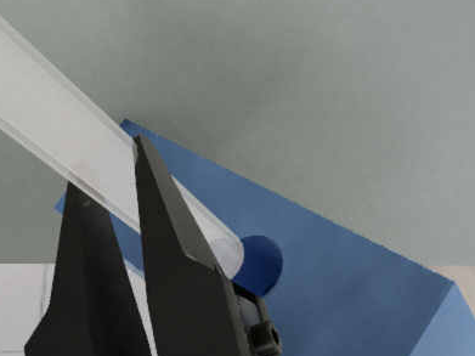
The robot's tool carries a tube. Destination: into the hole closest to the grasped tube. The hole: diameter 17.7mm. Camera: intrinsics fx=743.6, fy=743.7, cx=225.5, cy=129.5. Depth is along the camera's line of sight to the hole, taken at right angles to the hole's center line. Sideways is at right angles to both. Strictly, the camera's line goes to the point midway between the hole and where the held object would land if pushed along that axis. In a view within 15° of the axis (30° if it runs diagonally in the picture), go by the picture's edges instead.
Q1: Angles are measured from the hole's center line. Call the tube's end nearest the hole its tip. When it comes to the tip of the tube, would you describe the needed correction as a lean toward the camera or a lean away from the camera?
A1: Toward
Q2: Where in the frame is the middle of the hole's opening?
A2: (249, 267)
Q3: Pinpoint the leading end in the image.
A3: (218, 257)
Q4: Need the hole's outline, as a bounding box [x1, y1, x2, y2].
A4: [217, 235, 282, 302]
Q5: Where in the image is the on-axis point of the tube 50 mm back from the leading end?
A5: (99, 157)
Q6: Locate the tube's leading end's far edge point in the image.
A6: (202, 241)
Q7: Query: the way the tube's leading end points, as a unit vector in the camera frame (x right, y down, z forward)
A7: [0.42, 0.49, 0.76]
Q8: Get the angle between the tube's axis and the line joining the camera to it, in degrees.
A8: 34 deg
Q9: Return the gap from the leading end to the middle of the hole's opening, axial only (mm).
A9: 11.6 mm
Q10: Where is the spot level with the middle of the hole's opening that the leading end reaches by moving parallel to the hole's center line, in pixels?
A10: (240, 278)
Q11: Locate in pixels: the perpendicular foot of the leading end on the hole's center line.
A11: (228, 246)
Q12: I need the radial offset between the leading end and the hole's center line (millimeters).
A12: 3.5 mm
